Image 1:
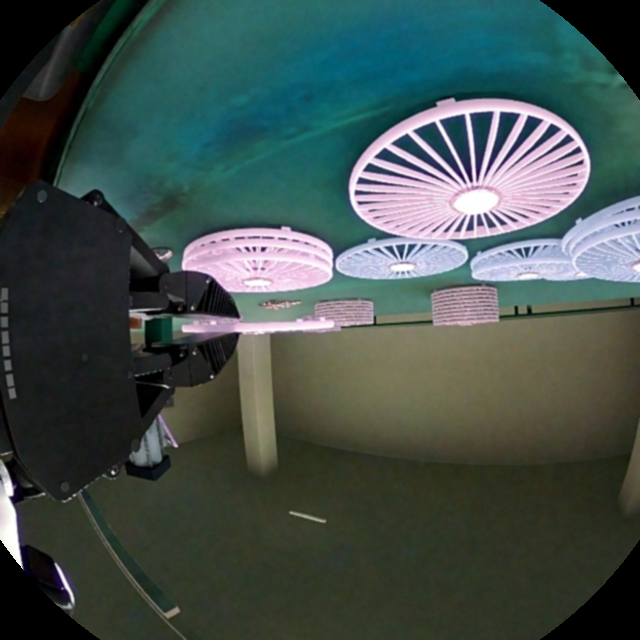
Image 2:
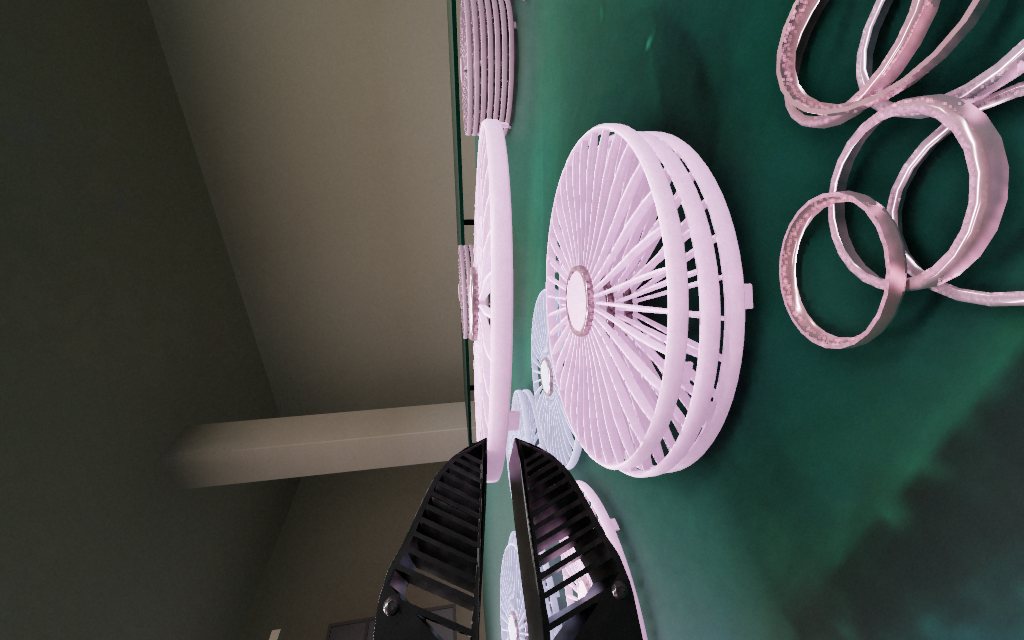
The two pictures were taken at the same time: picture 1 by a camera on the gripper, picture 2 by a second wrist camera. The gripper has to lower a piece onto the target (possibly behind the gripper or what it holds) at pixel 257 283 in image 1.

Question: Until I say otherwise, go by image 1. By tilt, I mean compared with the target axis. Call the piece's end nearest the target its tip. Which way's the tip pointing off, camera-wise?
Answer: Toward the camera.
